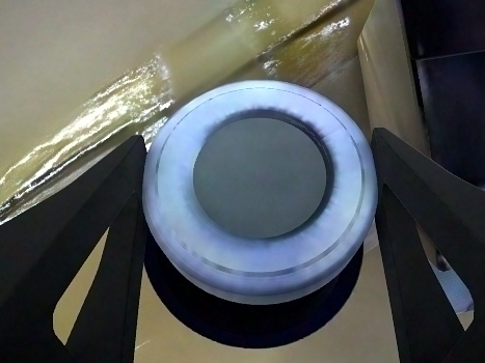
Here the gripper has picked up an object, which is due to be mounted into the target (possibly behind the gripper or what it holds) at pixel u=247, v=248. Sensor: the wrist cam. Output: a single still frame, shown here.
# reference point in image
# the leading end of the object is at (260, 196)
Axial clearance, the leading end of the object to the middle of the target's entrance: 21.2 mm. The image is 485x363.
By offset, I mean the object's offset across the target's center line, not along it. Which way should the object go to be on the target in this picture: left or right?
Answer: left
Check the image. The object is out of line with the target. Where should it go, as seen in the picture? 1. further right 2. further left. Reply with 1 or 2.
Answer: 2
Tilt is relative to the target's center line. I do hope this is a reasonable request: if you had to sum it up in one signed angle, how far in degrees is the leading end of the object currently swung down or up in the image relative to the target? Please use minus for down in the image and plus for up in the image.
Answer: -29°
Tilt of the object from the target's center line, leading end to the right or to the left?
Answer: Left
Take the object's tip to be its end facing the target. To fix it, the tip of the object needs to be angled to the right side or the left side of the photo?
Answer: It needs to be angled to the right side.
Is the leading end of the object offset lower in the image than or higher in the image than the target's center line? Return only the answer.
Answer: Higher
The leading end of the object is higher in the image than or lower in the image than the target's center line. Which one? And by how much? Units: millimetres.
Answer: 20.0 mm higher
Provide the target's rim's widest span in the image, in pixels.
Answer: 189
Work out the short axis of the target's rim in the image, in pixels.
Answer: 178
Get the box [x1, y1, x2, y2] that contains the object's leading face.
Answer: [152, 105, 368, 304]
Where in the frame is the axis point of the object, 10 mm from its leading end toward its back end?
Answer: (259, 181)
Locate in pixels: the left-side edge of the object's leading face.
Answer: (152, 189)
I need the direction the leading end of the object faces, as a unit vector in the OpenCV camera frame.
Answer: [0.00, 0.62, 0.79]
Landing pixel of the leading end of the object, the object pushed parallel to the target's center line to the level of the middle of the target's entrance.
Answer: (267, 188)
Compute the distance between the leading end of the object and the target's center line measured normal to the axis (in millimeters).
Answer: 21.0
